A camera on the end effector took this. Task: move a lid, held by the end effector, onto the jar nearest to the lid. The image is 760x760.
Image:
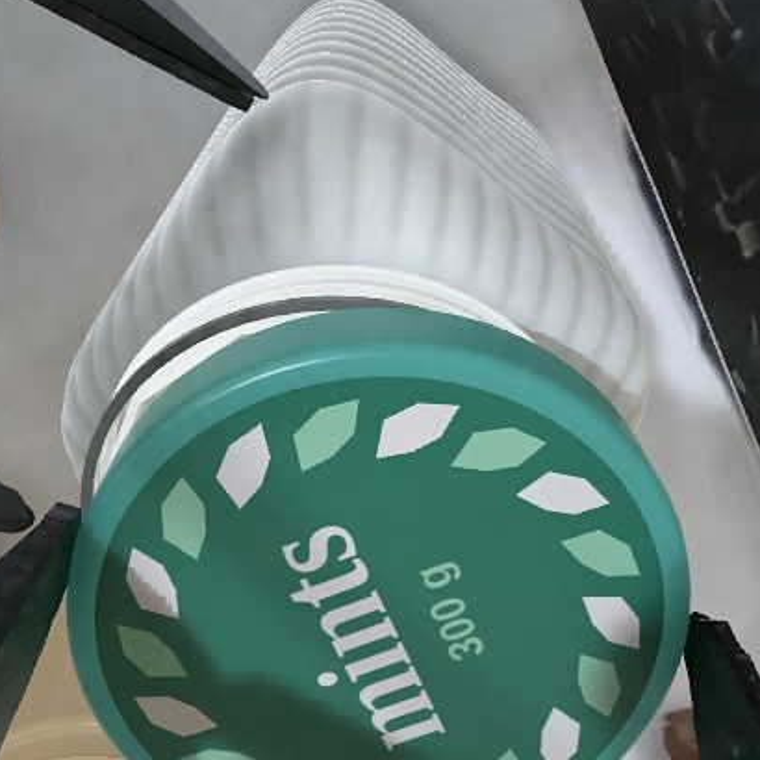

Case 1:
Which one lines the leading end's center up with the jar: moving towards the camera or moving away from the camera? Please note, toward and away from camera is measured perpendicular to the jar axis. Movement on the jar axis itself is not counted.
Away
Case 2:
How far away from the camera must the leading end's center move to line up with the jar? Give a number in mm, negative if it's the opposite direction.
0.9
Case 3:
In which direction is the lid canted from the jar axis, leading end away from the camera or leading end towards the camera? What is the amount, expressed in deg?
Away, 7 degrees
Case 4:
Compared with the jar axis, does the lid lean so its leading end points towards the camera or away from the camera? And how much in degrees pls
Away, 7 degrees
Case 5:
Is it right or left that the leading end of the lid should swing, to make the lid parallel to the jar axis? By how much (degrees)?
Right, 2 degrees
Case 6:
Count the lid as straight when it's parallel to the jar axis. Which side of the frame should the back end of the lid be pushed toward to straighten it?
Left
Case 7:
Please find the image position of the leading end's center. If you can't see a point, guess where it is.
(382,579)
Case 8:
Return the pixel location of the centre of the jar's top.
(342,532)
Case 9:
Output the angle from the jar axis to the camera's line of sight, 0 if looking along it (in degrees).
41 degrees
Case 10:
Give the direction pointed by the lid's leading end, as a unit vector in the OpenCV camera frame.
[-0.05, -0.33, 0.94]
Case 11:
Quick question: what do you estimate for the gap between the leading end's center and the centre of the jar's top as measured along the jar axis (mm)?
11.1 mm
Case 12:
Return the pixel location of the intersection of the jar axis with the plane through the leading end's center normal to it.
(338,581)
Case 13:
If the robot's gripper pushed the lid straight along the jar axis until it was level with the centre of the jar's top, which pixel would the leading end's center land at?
(383,530)
